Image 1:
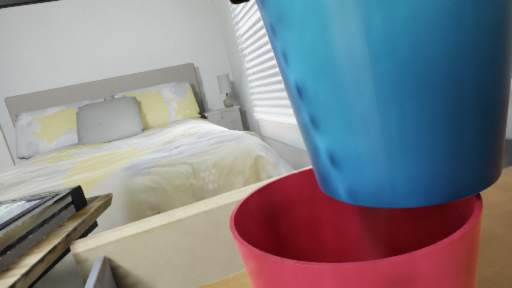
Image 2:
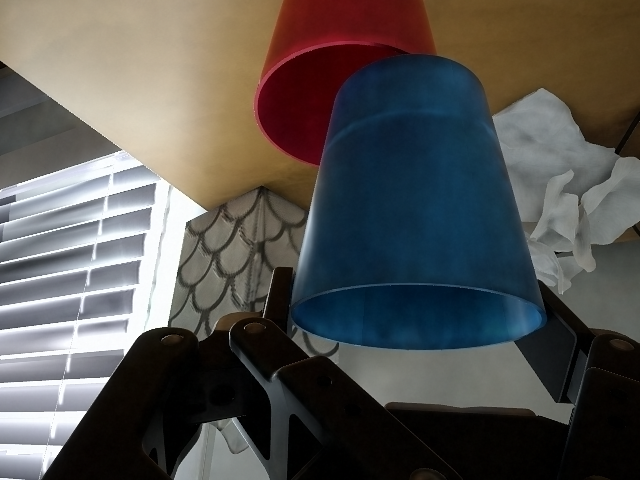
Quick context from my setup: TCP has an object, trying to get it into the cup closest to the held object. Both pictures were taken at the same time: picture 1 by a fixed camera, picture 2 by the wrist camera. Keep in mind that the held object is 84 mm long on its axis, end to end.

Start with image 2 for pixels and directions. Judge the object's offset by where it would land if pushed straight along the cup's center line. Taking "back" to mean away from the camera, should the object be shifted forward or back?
back

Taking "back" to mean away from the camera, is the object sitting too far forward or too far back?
too far forward

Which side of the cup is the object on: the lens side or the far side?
the lens side

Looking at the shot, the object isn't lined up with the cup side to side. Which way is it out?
Right

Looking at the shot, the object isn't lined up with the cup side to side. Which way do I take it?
Left
